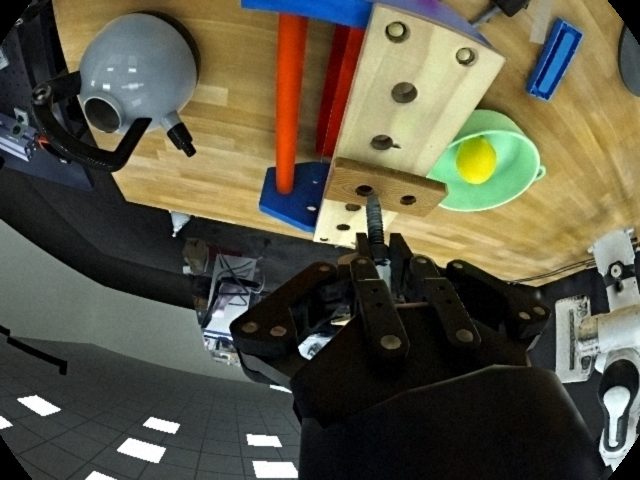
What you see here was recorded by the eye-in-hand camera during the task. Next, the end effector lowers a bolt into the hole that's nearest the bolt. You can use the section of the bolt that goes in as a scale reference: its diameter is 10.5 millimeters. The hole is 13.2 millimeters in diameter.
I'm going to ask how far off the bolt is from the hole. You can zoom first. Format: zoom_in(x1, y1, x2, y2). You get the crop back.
zoom_in(320, 170, 420, 270)
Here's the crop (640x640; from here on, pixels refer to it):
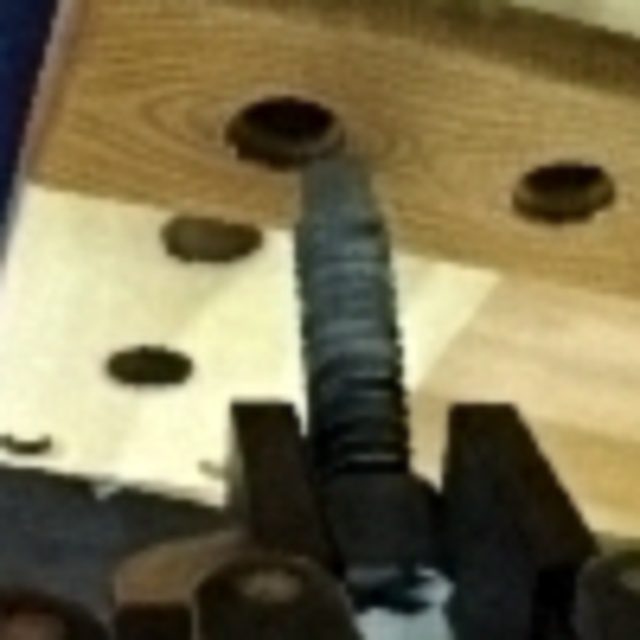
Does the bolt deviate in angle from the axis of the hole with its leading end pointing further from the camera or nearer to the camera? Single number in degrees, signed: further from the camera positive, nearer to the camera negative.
+1
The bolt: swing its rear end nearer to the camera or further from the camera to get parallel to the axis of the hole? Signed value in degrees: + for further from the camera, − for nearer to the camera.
+1
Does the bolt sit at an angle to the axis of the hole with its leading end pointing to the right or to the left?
left
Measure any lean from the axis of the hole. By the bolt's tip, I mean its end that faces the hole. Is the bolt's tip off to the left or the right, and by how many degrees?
The left, 3°
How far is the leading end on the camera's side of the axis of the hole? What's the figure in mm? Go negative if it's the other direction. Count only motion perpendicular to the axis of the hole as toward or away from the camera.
-5.4
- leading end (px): (334, 174)
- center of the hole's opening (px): (284, 135)
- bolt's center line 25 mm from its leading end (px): (352, 363)
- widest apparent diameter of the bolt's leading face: 72 px
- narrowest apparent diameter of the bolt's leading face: 41 px
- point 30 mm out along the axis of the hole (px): (287, 367)
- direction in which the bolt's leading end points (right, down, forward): [0.02, -0.90, 0.44]
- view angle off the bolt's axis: 55°
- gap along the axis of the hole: 1.9 mm
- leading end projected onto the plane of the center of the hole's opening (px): (334, 161)
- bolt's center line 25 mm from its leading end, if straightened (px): (339, 365)
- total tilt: 3°
